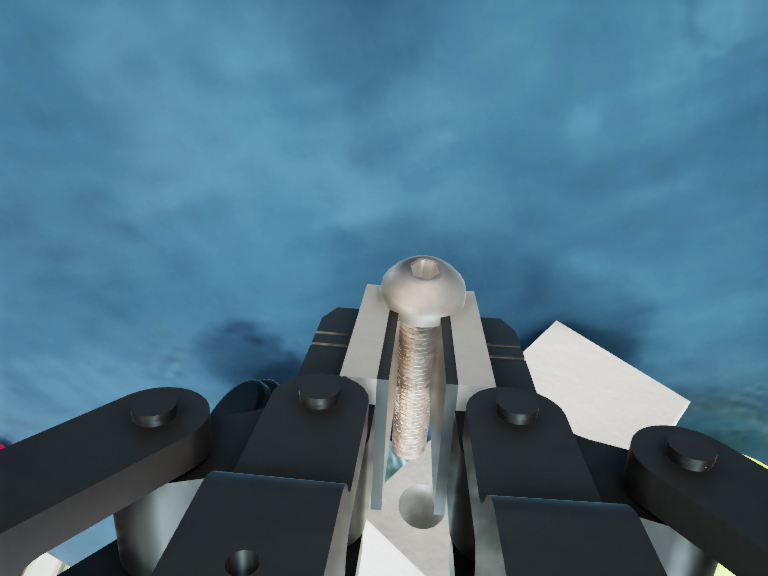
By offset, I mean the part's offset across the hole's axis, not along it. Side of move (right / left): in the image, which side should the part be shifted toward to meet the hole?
Right
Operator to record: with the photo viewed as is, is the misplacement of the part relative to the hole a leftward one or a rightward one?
Leftward
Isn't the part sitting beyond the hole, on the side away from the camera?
Yes
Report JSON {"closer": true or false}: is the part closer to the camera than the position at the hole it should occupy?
{"closer": false}
